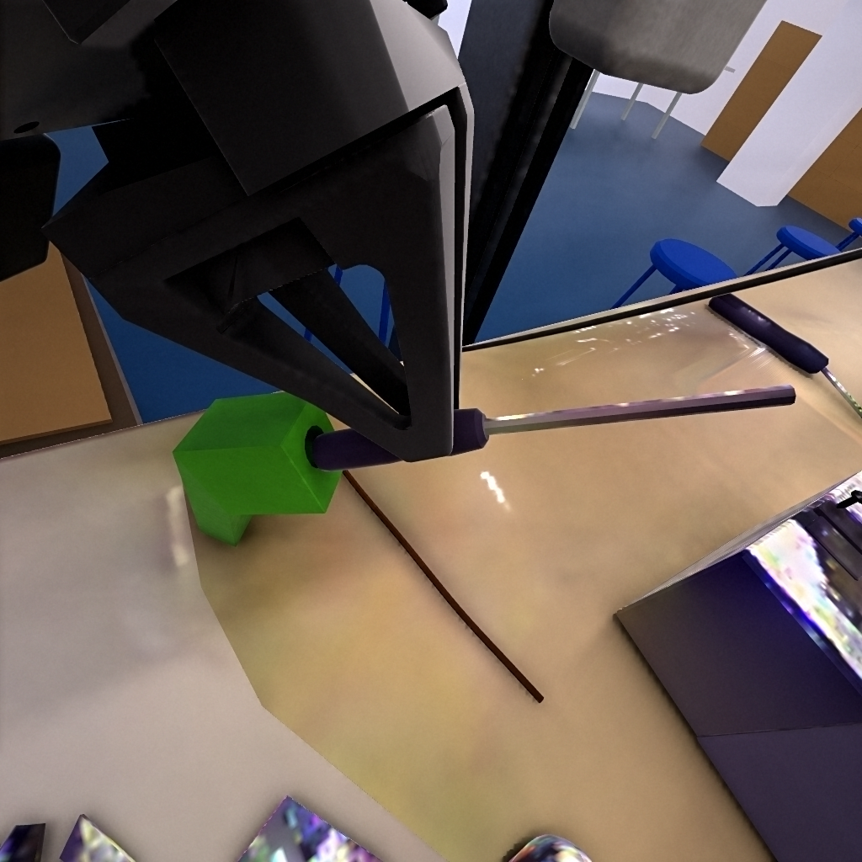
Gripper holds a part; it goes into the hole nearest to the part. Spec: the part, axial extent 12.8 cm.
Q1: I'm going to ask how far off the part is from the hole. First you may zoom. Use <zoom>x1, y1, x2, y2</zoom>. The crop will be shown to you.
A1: <zoom>280, 380, 400, 500</zoom>
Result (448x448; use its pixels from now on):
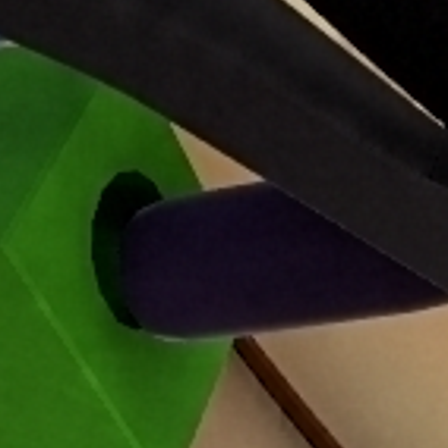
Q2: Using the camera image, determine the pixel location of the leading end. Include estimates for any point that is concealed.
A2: [147, 274]
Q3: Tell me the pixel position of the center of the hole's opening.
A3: [136, 249]
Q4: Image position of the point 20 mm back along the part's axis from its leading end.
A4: [351, 246]
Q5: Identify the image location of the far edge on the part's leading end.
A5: [184, 271]
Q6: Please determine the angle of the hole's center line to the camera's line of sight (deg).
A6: 59°
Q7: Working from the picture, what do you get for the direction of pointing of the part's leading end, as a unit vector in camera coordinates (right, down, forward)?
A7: [-0.94, 0.14, 0.32]
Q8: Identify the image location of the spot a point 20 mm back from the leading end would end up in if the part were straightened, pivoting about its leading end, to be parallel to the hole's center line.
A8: [358, 262]
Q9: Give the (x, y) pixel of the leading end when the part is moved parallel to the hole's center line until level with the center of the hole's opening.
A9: [125, 275]
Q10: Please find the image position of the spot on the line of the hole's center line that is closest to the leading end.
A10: [158, 248]
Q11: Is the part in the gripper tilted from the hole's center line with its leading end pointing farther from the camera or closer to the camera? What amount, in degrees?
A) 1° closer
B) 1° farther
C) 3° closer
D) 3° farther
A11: D
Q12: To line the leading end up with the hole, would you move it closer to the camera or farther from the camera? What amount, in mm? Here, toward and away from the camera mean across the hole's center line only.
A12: Farther, 2.1 mm
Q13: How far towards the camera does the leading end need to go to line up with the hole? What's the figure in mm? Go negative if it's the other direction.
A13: -2.1
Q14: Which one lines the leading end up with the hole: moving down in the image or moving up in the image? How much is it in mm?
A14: Up, 2.2 mm
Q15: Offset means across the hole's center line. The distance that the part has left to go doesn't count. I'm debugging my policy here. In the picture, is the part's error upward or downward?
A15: Downward
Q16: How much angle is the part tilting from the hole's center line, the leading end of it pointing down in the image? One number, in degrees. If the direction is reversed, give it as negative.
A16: 4
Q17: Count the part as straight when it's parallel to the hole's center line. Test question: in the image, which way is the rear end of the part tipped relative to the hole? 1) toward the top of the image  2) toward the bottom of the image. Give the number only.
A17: 1
